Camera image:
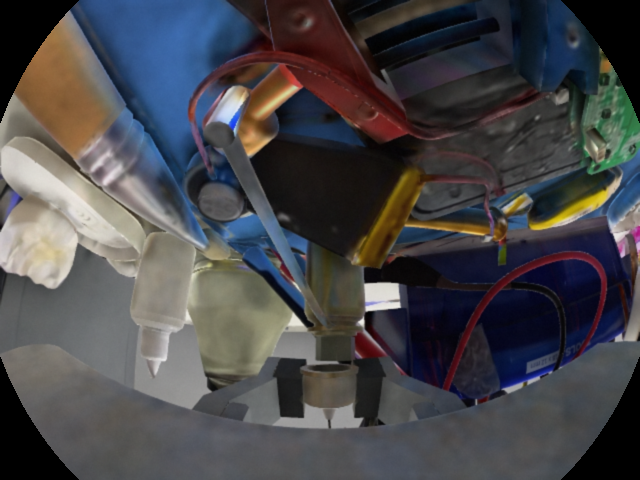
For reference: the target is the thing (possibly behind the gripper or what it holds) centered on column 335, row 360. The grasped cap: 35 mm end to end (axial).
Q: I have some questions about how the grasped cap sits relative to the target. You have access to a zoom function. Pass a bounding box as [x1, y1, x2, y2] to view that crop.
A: [280, 350, 380, 450]
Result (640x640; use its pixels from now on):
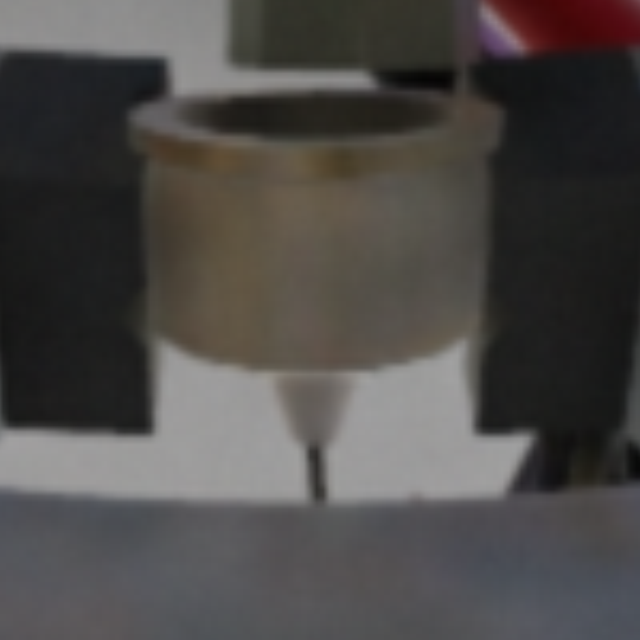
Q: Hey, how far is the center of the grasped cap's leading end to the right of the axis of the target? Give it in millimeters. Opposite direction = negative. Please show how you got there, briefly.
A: Leading end at (314, 114), target at (355, 65)
Gap along the axis ≈ 2.5 mm
Pushed straight on, it lands at (314, 67)
Its miss has a component of 40.2 px to the left
Scale that way ≈ 18.71 px/mm
Offset = 40.2 / 18.71 = 2.1 mm
Answer: -2.1
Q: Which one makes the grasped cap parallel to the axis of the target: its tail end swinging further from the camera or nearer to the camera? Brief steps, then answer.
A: Leading end at (314, 114)
20 mm back along its center line: (314, 450)
If it were straight, that would be at (312, 461)
The difference has a component of 9.6 px further from the camera
At about 5.12 px/mm, that's 9.6 / 5.12 = 1.9 mm
Its tail end leans asin(1.9 / 20) = 5° that way, so its leading end points nearer to the camera
Answer: nearer
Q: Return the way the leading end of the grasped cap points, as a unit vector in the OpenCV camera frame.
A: [0.00, -0.93, 0.37]
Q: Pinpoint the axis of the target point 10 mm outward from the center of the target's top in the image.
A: (355, 241)
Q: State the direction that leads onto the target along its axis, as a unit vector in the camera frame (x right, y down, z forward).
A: [0.01, -0.89, 0.45]
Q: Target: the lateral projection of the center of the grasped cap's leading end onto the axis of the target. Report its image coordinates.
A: (355, 110)
